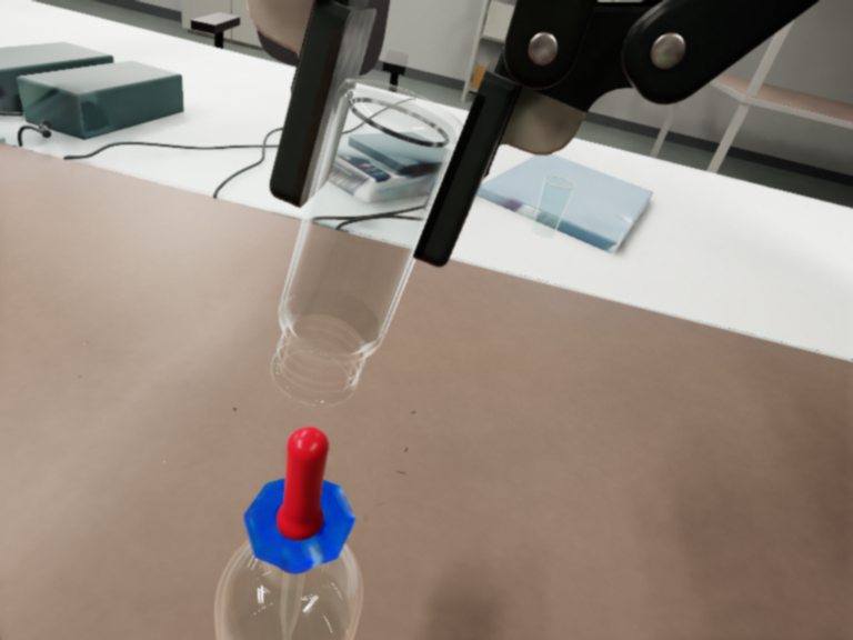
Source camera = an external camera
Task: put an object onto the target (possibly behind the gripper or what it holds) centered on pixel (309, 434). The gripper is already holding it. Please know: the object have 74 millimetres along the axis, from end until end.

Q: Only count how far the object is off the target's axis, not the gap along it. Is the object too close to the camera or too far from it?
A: Too close
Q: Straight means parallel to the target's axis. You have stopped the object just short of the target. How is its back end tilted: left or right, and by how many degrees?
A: Right, 9°
